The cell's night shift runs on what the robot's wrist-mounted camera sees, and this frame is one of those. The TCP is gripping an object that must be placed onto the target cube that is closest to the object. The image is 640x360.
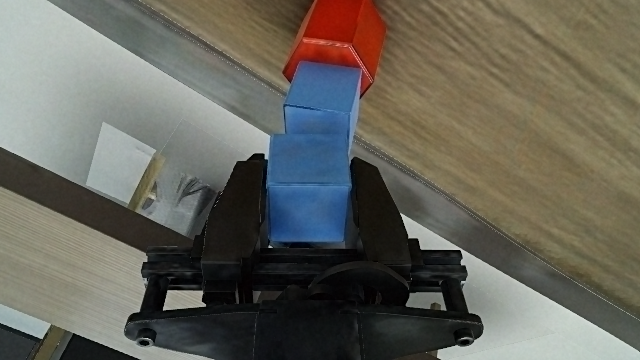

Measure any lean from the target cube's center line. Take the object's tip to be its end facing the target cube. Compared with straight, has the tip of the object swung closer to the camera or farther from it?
farther

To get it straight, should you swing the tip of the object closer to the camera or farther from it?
closer

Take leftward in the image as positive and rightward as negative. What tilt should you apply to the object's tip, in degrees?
-11°

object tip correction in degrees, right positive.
11
